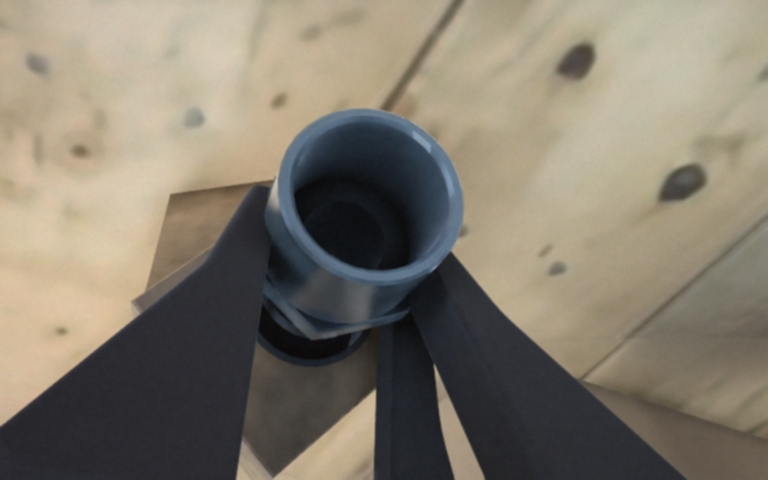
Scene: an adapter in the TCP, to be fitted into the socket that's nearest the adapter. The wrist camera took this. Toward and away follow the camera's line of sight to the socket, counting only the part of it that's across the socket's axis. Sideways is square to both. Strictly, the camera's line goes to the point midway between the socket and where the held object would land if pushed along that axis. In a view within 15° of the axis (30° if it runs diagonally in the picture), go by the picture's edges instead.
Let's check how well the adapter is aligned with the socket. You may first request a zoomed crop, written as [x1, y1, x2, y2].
[180, 100, 520, 440]
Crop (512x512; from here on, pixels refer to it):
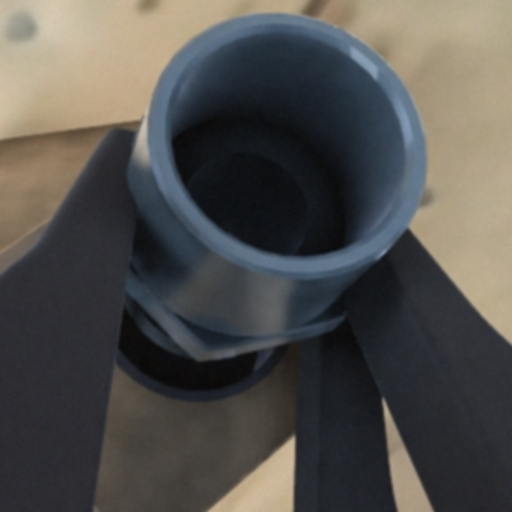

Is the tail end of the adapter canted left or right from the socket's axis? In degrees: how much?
Right, 1.3°

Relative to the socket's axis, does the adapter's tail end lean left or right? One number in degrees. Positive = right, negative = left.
1.3

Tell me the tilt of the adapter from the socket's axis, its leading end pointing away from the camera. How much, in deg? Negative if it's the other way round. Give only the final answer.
0.9

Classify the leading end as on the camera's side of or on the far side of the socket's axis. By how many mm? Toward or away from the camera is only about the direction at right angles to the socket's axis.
Far side, 2 mm
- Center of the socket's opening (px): (196, 299)
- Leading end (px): (204, 277)
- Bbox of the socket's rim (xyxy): [102, 213, 286, 390]
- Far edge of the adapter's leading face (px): (242, 207)
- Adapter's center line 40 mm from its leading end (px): (286, 148)
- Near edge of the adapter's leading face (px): (163, 350)
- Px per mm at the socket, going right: 8.3
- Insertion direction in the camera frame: [-0.25, 0.36, 0.90]

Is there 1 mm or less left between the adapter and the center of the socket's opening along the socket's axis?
No
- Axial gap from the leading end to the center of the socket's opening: 3 mm
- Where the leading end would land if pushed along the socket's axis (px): (199, 285)
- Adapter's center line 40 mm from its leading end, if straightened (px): (280, 137)
